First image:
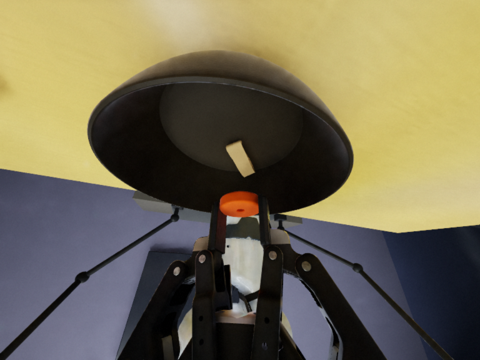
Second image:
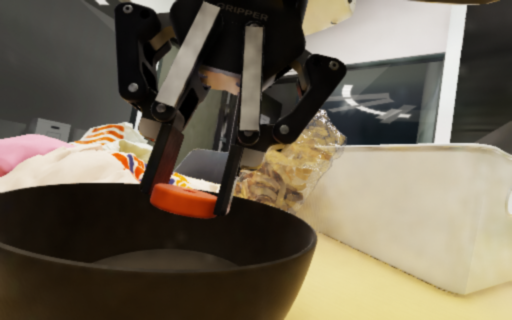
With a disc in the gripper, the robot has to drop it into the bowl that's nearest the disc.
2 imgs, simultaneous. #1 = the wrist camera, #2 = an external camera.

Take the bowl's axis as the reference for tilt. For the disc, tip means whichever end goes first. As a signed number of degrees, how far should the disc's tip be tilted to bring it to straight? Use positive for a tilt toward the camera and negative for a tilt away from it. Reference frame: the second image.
-2°
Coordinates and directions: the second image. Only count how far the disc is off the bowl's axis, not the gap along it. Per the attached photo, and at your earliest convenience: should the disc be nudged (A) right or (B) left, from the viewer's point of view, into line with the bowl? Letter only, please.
B
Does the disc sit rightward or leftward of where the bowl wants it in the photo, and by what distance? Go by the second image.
Rightward, 1.3 mm
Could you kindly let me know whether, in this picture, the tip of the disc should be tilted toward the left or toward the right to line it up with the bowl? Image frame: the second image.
The tip should be tilted toward the right.
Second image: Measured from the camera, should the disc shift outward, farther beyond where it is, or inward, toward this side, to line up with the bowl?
Outward
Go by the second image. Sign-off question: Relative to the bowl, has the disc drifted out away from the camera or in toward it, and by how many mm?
In toward the camera, 21.4 mm
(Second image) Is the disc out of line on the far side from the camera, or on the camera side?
On the camera side, 21.4 mm.
